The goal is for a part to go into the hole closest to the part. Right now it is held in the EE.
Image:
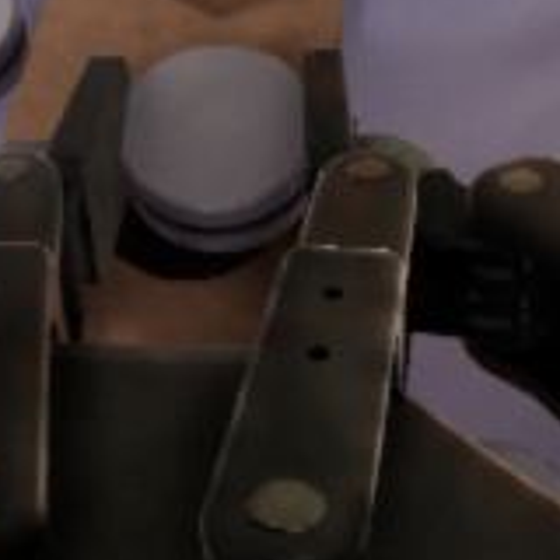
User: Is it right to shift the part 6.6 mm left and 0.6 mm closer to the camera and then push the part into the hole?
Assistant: Not yet. Swing the part's back end 3° closer to the camera, pivoting on its lower end. Then make that move, and slide it straight in.
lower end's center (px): [222, 172]
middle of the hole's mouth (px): [189, 193]
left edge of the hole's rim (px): [95, 213]
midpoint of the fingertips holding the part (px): [217, 106]
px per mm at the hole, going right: 5.6
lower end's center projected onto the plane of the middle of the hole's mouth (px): [225, 182]
